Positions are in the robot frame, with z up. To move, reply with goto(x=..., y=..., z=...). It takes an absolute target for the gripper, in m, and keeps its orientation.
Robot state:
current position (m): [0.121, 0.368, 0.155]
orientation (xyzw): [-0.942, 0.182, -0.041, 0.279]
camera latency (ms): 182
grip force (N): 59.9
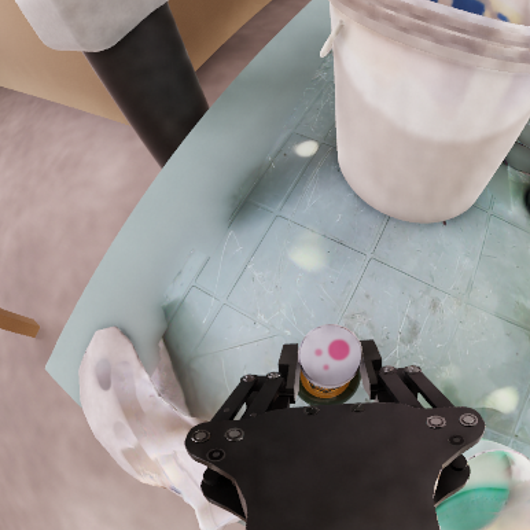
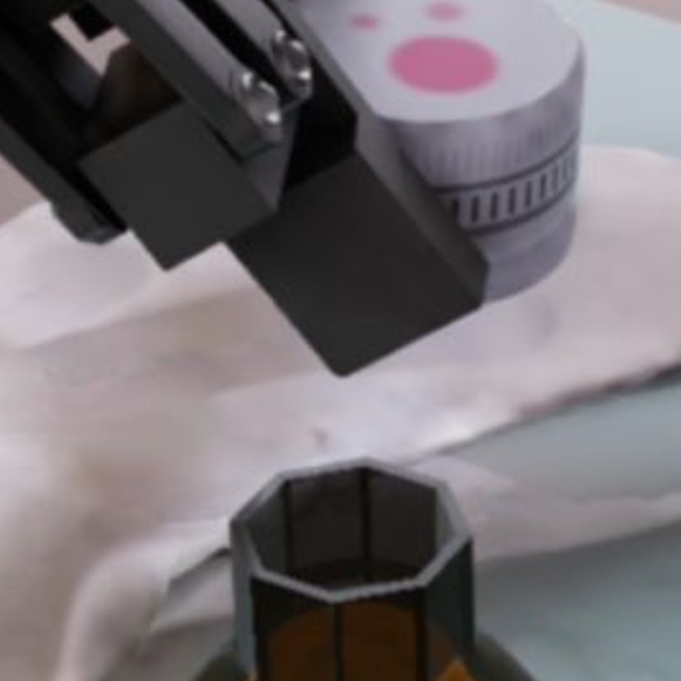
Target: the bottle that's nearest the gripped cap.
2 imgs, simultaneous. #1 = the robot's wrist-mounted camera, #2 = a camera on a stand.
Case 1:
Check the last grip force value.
59.9 N

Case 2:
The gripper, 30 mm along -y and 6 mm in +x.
goto(x=0.127, y=0.338, z=0.155)
